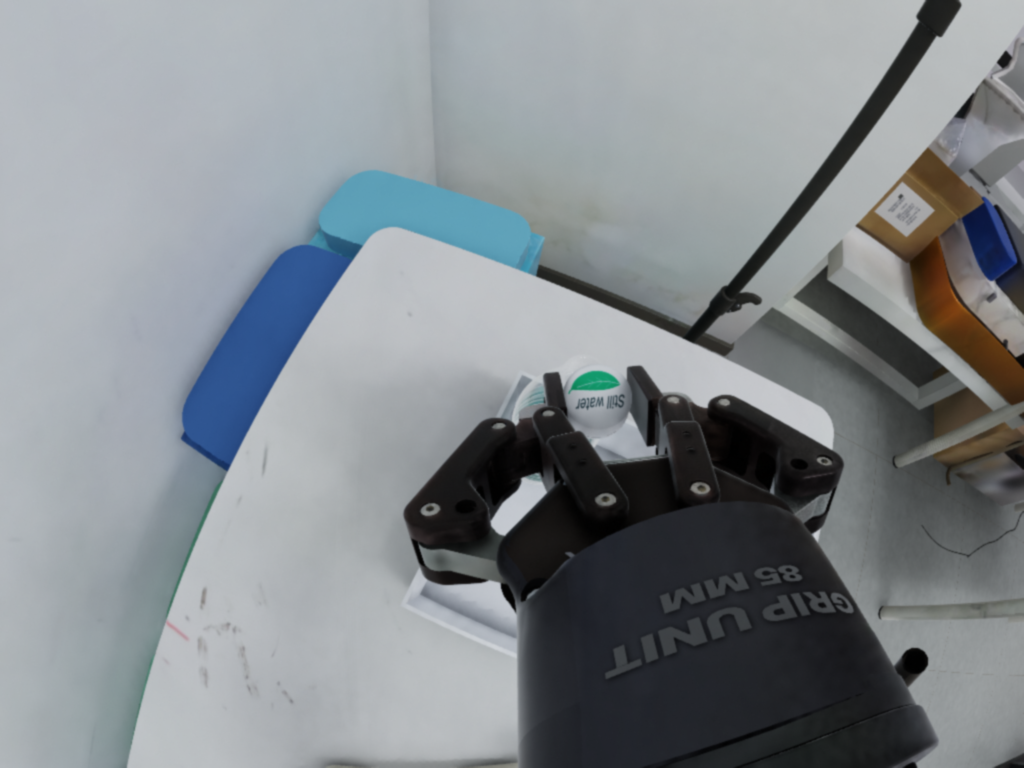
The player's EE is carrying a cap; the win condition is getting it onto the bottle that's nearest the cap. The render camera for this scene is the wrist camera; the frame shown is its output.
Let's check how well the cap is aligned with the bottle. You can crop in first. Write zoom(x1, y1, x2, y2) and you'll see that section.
zoom(500, 320, 690, 510)
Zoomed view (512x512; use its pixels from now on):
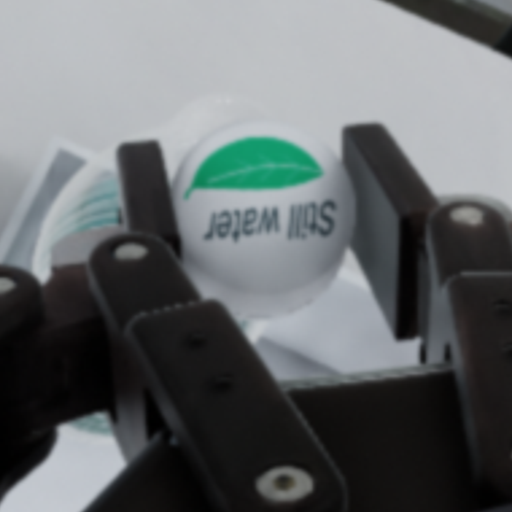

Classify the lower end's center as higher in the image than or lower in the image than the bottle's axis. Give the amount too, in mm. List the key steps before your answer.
Lower end at (255, 232), bottle at (230, 153)
Gap along the axis ≈ 8.2 mm
Pushed straight on, it lands at (243, 246)
Its miss has a component of 93.4 px toward the bottom of the picture
Scale that way ≈ 5.06 px/mm
Offset = 93.4 / 5.06 = 18.5 mm
Final answer: 18.5 mm lower

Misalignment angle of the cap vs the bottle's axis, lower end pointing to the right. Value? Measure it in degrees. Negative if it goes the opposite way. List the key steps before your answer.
Lower end at (255, 232)
10 mm back along its center line: (260, 213)
If it were straight, that would be at (270, 214)
The difference has a component of 9.3 px to the left
At about 5.64 px/mm, that's 9.3 / 5.64 = 1.6 mm
Its rear end leans asin(1.6 / 10) = 9° that way, so its lower end points to the right
Final answer: 9

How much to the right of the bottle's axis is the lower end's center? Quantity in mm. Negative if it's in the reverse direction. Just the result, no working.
1.5

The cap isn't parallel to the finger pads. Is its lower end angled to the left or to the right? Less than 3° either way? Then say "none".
none
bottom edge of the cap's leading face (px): (260, 321)
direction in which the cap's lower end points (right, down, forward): [0.08, 0.37, 0.93]
